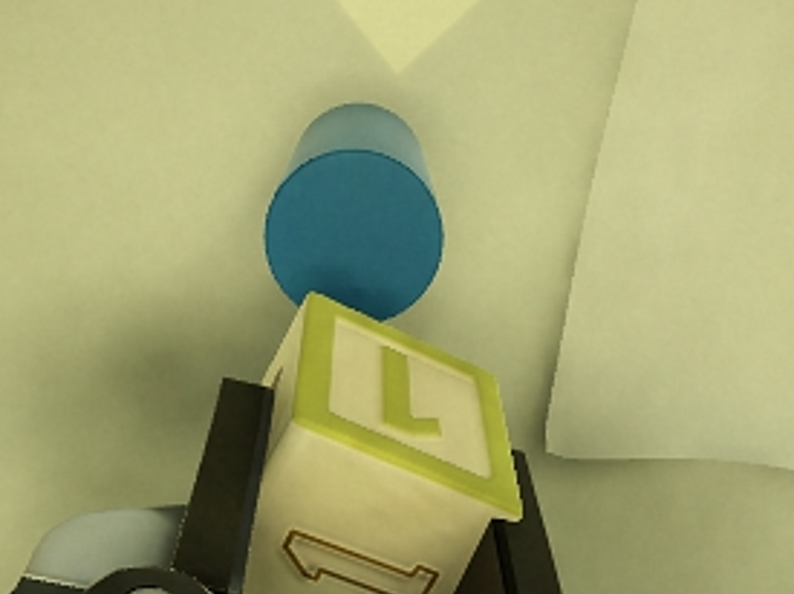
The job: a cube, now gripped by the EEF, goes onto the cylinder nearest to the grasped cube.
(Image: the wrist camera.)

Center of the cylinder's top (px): [353, 242]
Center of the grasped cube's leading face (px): [358, 411]
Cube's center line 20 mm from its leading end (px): [354, 503]
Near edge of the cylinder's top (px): [357, 148]
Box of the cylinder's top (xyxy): [264, 150, 443, 326]
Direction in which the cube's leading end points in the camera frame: [0.01, -0.59, 0.80]
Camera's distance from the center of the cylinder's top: 14.9 cm
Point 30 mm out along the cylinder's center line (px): [349, 302]
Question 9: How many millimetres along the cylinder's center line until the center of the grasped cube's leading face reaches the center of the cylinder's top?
Unclear when looking along the axis: about 19 to 35 mm. A look from the side would settle it.
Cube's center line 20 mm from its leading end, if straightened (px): [356, 480]
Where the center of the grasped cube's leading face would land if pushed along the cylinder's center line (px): [360, 351]
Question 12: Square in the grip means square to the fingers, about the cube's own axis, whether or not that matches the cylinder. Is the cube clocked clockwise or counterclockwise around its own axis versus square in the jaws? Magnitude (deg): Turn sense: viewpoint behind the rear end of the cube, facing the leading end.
Clockwise, 10°
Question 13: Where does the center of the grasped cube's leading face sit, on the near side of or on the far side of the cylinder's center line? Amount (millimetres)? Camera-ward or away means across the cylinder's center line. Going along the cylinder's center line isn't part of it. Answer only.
Far side, 18.5 mm
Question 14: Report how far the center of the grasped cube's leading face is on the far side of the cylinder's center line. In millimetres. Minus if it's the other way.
18.5
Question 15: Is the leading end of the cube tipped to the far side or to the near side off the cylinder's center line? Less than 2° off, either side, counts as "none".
Near side
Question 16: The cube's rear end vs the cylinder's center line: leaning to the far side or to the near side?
Far side
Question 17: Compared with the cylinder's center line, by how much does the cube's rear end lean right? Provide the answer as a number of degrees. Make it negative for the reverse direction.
0
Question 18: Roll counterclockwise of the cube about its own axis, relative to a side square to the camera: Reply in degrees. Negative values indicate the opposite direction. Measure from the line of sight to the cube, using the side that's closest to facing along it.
-24
